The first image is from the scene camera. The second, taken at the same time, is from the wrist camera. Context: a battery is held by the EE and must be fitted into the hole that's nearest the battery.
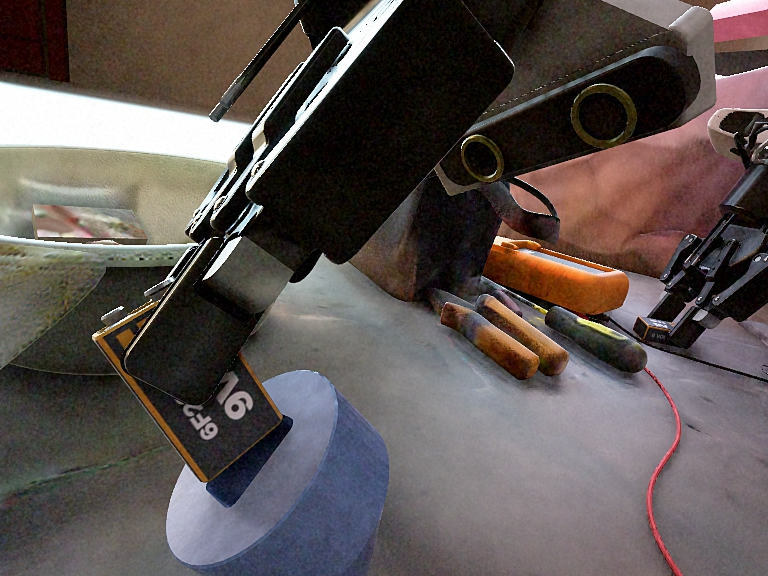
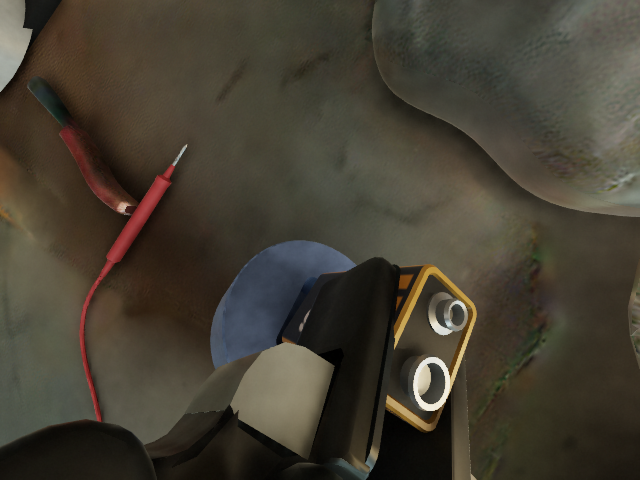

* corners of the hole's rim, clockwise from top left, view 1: (266, 406), (297, 420), (229, 511), (202, 486)
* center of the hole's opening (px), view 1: (249, 454)
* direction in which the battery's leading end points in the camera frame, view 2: [-0.44, 0.14, 0.89]
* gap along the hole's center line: 5 mm
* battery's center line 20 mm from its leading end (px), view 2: (355, 325)
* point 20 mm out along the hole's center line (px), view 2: (346, 308)
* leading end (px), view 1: (238, 444)
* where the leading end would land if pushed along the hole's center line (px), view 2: (313, 320)
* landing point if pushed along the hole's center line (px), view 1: (250, 454)
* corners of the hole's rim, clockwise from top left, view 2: (309, 273), (350, 300), (322, 375), (272, 346)
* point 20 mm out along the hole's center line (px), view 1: (199, 413)
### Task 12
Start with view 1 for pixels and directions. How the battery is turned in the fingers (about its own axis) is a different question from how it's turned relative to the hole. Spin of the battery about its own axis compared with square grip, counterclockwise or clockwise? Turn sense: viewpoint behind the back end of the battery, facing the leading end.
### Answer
counterclockwise
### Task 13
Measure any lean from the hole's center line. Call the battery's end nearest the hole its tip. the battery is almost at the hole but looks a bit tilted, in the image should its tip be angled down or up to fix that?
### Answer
its tip should be angled up.
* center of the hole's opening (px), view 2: (315, 320)
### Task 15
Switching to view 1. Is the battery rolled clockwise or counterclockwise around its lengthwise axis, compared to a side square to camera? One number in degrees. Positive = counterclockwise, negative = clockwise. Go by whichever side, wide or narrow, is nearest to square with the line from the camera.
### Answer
6
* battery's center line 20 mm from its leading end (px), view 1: (197, 386)
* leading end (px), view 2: (320, 317)
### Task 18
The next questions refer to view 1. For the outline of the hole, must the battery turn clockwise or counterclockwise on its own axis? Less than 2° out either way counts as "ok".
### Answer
counterclockwise
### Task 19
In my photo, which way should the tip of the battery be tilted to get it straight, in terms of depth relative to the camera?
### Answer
Away from the camera
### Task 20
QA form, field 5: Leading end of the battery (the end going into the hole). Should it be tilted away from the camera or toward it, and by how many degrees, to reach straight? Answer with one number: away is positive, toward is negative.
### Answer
8°
